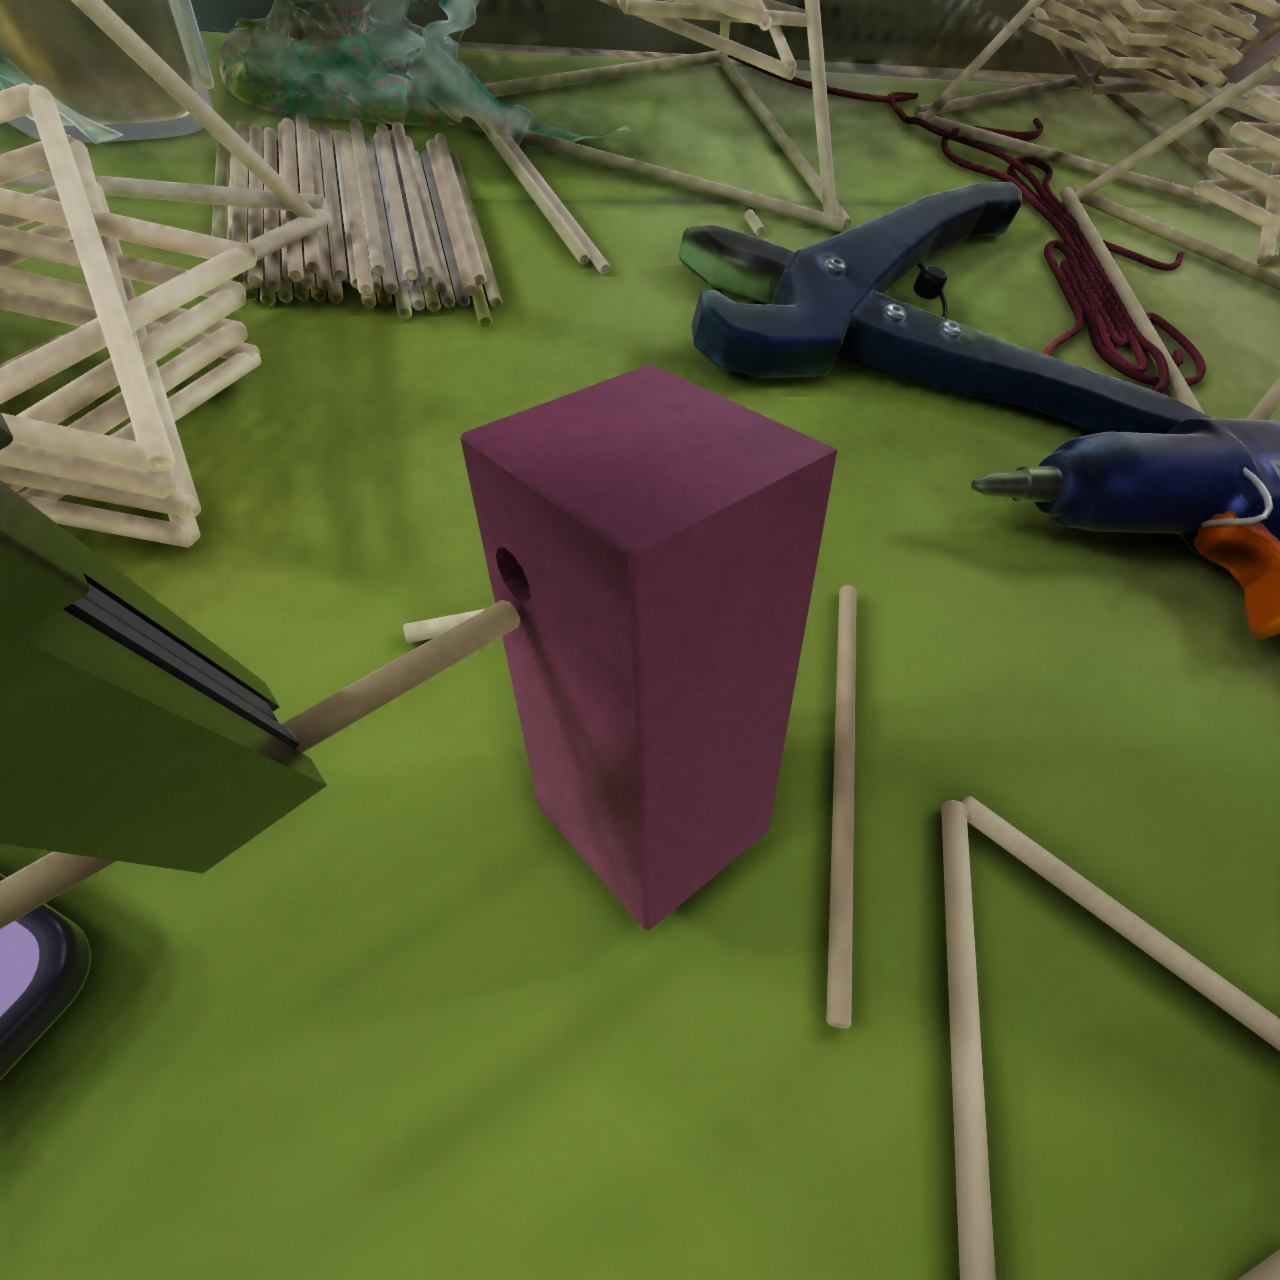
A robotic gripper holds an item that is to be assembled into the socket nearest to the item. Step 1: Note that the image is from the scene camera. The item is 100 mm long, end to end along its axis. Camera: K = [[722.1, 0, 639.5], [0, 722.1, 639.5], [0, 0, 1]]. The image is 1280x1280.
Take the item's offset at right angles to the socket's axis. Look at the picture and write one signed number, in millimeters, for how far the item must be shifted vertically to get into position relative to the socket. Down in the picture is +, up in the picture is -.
-4 mm
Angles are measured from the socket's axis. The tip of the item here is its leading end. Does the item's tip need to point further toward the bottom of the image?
Yes
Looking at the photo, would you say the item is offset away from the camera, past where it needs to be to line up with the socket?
Yes
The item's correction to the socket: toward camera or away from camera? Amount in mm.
Toward camera, 3 mm.
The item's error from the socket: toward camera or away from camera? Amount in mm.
Away from camera, 3 mm.
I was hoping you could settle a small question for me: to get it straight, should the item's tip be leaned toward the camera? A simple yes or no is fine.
No
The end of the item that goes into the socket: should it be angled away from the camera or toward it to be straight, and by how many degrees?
Away from the camera, 4°
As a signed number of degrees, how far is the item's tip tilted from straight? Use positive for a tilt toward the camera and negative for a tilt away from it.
+4°
